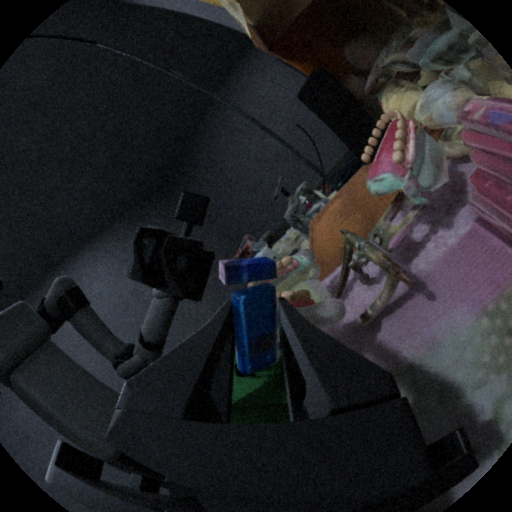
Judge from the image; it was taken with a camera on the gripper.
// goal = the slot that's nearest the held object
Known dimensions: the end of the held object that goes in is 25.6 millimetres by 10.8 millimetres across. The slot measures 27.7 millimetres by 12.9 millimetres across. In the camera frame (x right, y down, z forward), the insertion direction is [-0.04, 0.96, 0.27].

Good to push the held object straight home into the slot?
No. Turn the held object 24° clockwise, as seen from its rear end. Then slide it straight in.
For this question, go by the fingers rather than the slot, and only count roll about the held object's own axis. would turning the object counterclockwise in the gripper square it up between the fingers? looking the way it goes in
no
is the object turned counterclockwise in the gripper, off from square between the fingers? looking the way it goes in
yes
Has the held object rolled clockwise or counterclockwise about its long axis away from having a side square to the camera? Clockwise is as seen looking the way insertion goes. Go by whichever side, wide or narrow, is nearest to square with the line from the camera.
counterclockwise
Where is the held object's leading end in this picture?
[258, 366]
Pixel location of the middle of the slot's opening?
[257, 368]
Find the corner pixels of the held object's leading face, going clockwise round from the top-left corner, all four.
[236, 368], [270, 355], [279, 363], [243, 377]
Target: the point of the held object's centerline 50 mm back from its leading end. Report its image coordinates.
[260, 291]
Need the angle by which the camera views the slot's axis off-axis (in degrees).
45°
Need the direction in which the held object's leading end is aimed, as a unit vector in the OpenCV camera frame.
[-0.03, 0.97, 0.25]
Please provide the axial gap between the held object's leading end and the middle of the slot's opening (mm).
2.2 mm
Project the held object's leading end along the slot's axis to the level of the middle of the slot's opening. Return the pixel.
[257, 368]
